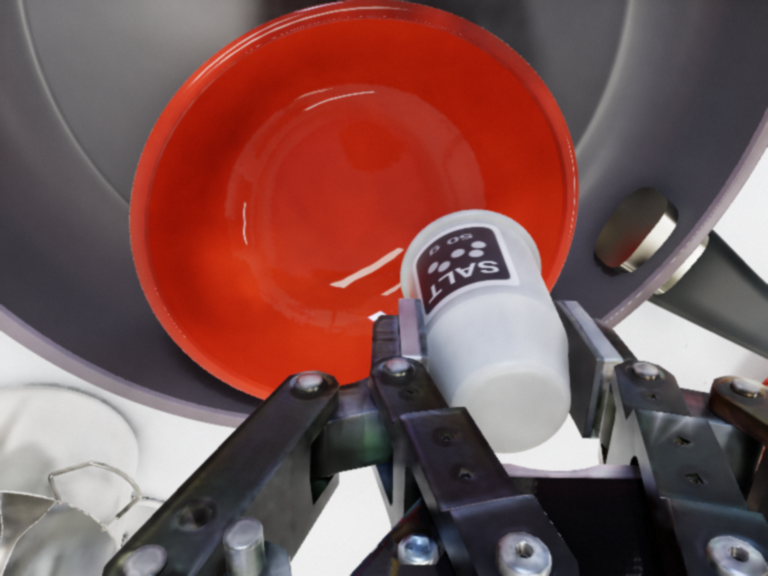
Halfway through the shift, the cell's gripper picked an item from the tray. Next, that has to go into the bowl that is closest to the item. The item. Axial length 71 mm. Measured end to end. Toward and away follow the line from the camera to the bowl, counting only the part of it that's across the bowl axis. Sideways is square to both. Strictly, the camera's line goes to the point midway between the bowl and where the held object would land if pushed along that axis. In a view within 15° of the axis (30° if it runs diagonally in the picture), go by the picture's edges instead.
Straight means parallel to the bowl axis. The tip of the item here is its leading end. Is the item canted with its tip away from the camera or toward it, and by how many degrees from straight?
Tip away from the camera, 8.4°

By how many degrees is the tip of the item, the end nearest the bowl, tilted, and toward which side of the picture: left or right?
8.1° to the right

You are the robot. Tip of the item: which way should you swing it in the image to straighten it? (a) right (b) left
b

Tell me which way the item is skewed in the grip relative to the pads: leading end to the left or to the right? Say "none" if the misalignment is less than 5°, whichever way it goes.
none
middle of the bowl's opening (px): [370, 247]
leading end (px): [469, 273]
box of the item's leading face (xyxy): [400, 207, 538, 331]
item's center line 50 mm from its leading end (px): [496, 360]
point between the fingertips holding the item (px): [481, 327]
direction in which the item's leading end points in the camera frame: [-0.01, -0.47, 0.88]
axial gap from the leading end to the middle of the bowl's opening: 25.7 mm
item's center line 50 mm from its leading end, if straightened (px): [530, 368]
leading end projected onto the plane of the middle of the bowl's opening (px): [447, 238]
